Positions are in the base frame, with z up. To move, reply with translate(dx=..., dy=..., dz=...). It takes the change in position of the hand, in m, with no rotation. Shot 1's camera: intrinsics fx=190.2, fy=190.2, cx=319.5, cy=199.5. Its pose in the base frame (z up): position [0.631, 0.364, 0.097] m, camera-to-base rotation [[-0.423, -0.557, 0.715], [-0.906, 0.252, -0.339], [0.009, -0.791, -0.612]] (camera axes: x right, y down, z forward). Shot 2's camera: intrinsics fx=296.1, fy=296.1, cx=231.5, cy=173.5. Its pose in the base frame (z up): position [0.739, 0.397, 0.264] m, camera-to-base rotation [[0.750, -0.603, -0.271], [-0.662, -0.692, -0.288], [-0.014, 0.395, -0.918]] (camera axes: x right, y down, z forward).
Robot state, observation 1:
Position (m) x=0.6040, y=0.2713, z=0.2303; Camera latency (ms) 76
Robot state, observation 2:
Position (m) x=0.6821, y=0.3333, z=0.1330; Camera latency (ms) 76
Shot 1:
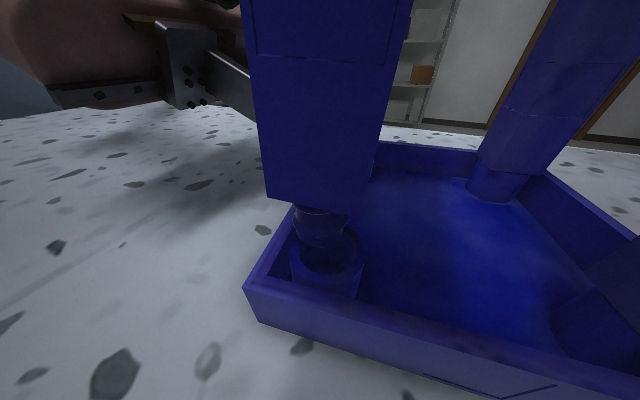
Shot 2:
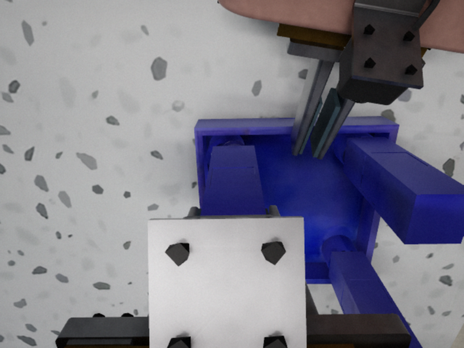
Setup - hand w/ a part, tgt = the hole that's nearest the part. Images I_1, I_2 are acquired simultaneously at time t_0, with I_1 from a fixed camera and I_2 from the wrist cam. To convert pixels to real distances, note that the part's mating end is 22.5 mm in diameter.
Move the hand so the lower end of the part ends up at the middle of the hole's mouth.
translate(dx=-0.0087, dy=0.0004, dz=-0.0024)
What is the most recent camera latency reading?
76 ms
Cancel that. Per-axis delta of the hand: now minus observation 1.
x=0.0781, y=0.0620, z=-0.0973
